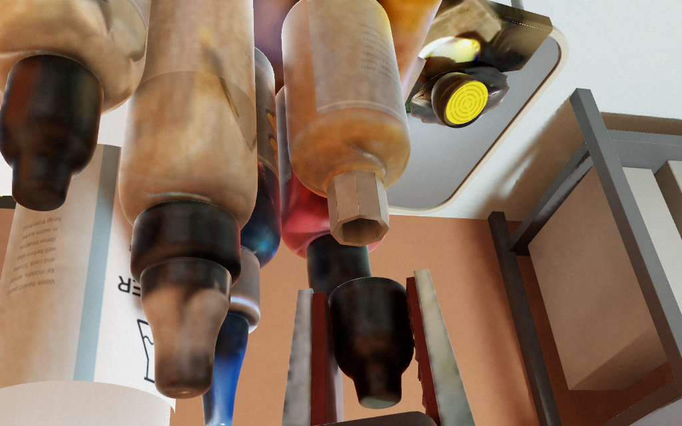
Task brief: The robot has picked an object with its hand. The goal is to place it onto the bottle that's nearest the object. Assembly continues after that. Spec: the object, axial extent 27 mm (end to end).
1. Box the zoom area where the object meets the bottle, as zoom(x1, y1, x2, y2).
zoom(150, 90, 470, 410)
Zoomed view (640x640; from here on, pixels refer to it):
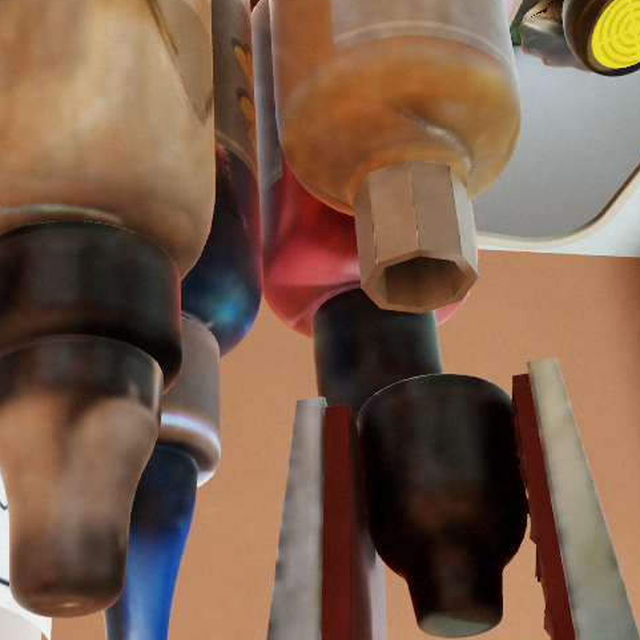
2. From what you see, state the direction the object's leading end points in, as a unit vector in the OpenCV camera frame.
[-0.08, -0.80, 0.60]
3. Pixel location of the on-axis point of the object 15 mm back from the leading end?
(448, 524)
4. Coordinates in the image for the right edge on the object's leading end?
(513, 404)
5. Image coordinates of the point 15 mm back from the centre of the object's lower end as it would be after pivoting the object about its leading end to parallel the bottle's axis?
(449, 526)
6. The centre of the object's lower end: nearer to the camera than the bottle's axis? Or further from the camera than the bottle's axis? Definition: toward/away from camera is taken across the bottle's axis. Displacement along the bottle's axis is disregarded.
Further
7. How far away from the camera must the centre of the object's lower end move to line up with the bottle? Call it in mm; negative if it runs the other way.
-4.9
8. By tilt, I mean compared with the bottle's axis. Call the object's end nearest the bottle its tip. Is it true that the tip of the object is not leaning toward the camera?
Yes
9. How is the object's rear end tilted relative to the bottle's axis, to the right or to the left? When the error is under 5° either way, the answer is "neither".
neither
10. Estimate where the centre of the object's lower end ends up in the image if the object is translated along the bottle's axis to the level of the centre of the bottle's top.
(421, 302)
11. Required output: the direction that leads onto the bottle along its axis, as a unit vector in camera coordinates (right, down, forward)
[-0.09, -0.82, 0.56]
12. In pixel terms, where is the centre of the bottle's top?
(420, 282)
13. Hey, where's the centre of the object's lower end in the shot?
(435, 413)
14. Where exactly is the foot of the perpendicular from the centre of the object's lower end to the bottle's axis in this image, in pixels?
(434, 394)
